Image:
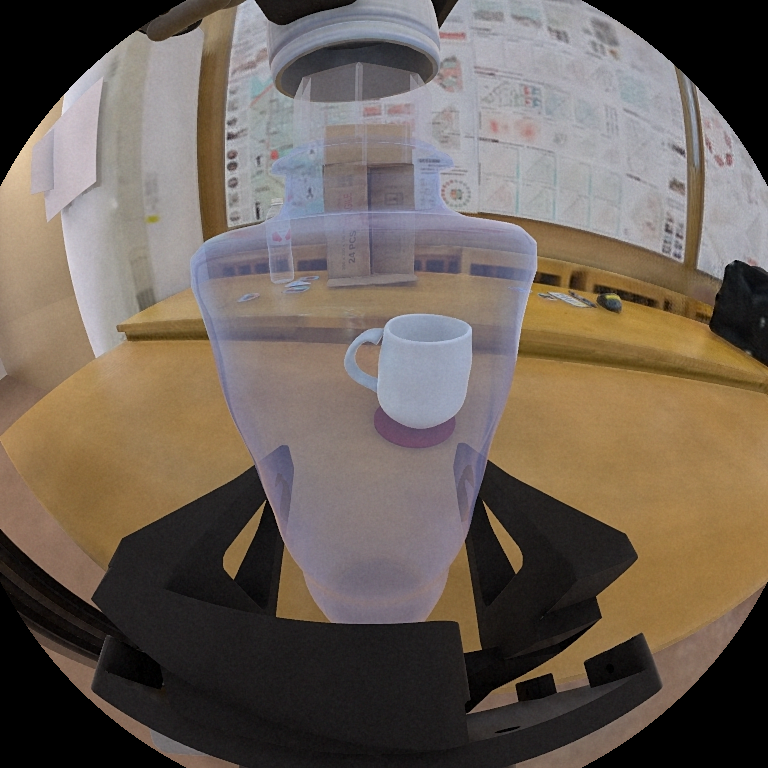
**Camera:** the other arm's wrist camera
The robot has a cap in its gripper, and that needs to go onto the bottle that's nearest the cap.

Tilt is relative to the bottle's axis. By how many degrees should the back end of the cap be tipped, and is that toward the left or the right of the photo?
5°, toward the right.
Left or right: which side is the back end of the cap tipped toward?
Left
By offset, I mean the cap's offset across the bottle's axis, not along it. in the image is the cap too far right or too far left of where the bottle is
too far left
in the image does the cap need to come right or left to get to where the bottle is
right
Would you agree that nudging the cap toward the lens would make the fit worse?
Yes
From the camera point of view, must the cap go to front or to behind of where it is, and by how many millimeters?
To behind, 3.1 mm
